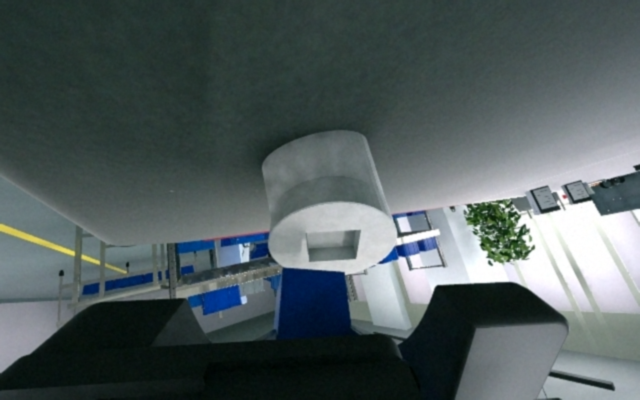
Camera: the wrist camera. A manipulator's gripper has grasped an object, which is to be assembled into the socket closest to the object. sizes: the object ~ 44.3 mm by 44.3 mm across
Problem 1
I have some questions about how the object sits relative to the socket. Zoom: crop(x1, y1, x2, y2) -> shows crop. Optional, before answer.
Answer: crop(210, 180, 430, 400)
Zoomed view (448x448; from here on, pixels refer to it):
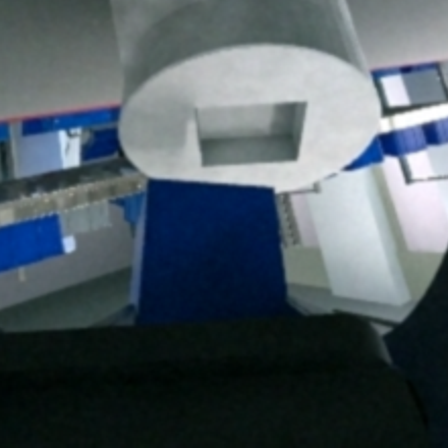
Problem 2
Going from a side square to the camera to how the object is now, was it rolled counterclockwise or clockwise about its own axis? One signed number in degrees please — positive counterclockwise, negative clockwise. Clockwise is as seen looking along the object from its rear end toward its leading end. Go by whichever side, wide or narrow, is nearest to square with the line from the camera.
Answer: -11
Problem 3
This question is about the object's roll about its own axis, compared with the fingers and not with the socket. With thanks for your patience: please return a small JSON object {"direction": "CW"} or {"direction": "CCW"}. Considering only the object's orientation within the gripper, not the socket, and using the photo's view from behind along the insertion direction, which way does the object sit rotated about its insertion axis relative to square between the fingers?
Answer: {"direction": "CW"}
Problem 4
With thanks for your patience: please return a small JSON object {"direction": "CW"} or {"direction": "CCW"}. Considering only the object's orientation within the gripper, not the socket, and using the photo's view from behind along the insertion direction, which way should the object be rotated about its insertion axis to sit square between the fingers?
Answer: {"direction": "CCW"}
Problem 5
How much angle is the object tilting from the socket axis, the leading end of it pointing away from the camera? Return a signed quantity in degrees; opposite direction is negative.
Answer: -1
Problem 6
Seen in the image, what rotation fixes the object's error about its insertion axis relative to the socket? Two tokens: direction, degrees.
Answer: anticlockwise 14
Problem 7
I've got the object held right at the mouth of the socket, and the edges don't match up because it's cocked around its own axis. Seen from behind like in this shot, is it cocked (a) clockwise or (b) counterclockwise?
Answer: a
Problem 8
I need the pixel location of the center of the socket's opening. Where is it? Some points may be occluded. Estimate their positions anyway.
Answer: (250, 136)
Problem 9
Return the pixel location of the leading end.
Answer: (200, 210)
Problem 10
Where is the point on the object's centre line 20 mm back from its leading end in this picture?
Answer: (201, 266)
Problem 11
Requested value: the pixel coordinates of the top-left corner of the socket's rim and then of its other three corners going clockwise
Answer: (194, 107), (307, 101), (297, 161), (201, 167)
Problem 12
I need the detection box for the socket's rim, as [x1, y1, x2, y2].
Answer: [194, 101, 307, 167]
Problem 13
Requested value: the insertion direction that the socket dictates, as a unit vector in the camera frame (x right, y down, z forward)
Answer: [-0.05, -0.70, 0.71]
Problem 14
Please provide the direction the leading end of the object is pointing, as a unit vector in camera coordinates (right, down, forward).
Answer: [-0.04, -0.71, 0.70]
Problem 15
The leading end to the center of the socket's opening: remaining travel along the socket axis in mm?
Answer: 32.9 mm
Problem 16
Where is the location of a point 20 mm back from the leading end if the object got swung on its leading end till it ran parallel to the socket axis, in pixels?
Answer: (202, 266)
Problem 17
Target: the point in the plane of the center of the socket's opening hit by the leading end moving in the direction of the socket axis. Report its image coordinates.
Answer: (199, 136)
